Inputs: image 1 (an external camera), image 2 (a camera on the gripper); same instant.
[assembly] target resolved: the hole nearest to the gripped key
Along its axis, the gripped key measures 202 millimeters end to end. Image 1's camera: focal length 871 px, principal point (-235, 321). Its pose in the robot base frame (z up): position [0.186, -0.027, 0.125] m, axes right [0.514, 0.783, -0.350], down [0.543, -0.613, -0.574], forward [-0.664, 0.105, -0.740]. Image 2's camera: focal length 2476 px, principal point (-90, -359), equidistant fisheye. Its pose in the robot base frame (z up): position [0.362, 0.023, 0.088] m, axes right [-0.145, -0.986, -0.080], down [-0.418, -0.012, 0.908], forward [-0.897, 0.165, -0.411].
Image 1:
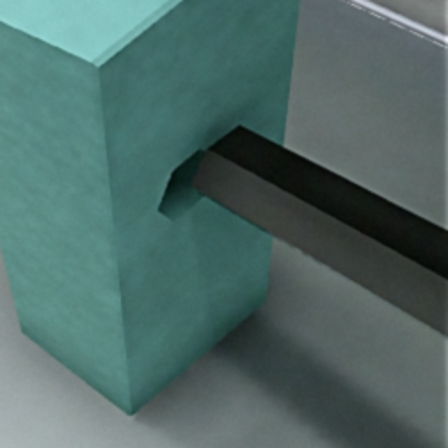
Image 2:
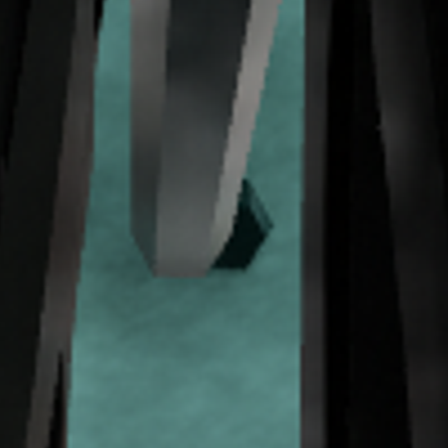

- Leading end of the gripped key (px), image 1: (222, 161)
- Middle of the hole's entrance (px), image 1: (188, 184)
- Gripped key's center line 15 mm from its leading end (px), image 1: (344, 228)
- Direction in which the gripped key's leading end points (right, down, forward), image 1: [-0.46, -0.57, 0.68]
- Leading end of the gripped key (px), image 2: (180, 235)
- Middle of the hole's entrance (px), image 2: (220, 224)
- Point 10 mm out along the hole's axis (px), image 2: (217, 202)
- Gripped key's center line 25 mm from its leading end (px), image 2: (185, 180)
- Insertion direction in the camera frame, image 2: [0.14, 0.42, 0.90]
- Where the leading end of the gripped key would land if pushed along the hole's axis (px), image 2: (181, 238)
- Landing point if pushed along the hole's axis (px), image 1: (211, 156)

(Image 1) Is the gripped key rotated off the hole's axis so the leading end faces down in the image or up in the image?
Up

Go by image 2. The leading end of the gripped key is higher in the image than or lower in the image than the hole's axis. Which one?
Lower
